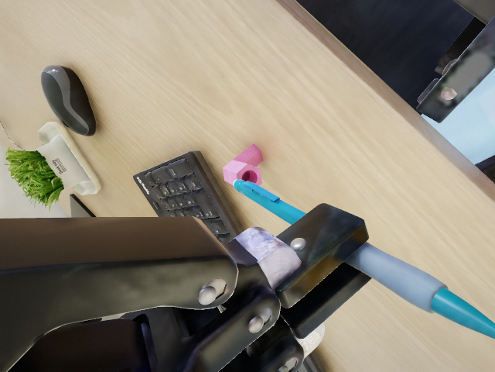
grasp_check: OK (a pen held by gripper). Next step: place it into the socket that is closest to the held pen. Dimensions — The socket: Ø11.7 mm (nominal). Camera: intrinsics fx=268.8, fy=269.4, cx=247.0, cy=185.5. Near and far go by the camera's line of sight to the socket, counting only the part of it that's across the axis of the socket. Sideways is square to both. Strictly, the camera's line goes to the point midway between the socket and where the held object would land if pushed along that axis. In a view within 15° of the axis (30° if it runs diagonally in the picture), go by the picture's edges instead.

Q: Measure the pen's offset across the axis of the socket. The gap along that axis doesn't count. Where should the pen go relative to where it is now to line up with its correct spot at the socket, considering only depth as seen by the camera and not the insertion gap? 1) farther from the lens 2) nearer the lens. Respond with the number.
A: 1
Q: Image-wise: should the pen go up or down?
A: Up
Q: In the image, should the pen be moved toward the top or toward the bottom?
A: Top
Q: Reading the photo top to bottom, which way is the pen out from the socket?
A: Toward the bottom
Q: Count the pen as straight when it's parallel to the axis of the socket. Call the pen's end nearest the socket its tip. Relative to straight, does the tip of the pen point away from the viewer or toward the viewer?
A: toward
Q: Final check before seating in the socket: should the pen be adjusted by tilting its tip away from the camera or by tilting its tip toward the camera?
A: It should be adjusted by tilting its tip 7.4° away from the camera.
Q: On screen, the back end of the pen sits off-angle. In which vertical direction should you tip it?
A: Up
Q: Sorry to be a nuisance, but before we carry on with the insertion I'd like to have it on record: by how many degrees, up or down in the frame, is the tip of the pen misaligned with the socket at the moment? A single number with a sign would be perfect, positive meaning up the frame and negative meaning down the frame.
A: +1.9°
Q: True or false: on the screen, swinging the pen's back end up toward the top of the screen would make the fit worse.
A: False
